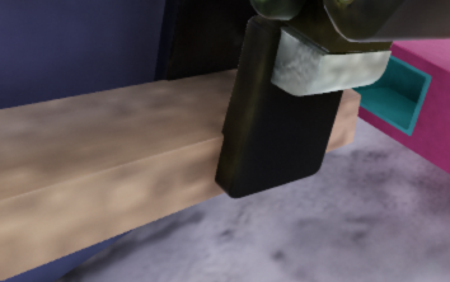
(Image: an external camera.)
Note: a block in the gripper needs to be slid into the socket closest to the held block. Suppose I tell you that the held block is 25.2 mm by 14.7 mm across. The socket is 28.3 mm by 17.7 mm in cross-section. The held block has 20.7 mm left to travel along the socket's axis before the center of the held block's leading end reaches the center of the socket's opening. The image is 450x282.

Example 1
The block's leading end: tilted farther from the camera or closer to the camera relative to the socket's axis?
closer

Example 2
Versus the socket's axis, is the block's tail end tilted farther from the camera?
yes

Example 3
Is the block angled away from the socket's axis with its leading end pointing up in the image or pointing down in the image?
up

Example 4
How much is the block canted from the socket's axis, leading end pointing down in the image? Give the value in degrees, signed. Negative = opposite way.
-8

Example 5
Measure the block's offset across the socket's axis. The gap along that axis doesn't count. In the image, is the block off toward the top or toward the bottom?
Bottom

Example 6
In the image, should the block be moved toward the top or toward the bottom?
Top

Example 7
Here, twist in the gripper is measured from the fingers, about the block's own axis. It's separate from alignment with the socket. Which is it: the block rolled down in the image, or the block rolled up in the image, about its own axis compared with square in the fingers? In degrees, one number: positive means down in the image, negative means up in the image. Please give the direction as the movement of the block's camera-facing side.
0

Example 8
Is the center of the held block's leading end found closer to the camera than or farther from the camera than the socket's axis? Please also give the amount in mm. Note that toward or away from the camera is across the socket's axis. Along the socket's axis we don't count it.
farther, 1.8 mm
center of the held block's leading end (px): [327, 97]
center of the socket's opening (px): [382, 84]
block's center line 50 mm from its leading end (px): [91, 163]
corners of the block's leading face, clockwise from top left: [303, 54], [362, 94], [353, 142], [297, 99]
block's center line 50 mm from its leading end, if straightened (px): [105, 124]
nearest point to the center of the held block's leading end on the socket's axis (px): [332, 90]
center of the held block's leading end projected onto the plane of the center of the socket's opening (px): [378, 91]
